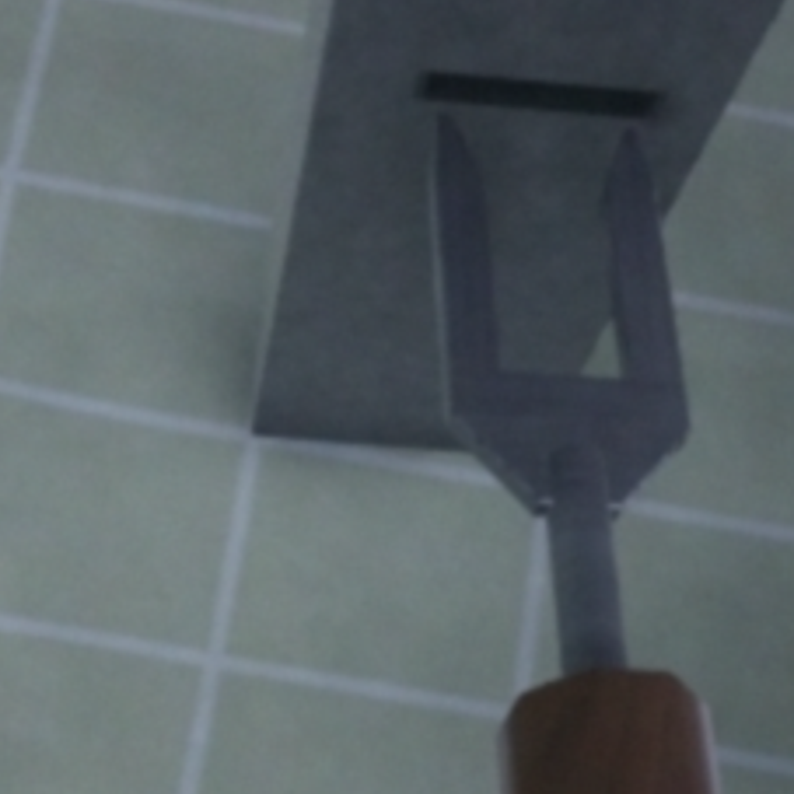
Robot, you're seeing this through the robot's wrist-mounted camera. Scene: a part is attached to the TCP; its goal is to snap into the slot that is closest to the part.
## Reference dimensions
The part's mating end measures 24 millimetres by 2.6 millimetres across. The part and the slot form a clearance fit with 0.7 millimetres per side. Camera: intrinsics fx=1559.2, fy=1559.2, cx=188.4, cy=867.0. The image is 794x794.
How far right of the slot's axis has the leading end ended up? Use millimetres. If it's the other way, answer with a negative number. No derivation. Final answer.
-0.4
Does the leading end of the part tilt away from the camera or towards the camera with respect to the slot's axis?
away
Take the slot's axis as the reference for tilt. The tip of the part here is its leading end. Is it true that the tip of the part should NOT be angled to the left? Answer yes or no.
yes
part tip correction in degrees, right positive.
4
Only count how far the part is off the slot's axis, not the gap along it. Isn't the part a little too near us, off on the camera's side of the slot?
Yes
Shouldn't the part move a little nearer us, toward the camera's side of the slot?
No
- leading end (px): (535, 129)
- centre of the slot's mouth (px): (539, 95)
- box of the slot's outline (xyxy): [421, 71, 659, 119]
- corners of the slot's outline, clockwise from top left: (429, 71), (659, 92), (646, 119), (421, 98)
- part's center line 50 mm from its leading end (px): (576, 504)
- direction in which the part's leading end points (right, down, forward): [0.01, -0.91, 0.42]
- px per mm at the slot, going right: 9.3
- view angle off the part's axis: 41 degrees
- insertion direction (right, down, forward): [0.05, -0.97, 0.25]
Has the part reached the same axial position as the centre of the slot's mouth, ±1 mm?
no
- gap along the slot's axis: 5.8 mm
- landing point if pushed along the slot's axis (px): (535, 84)
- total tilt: 10 degrees
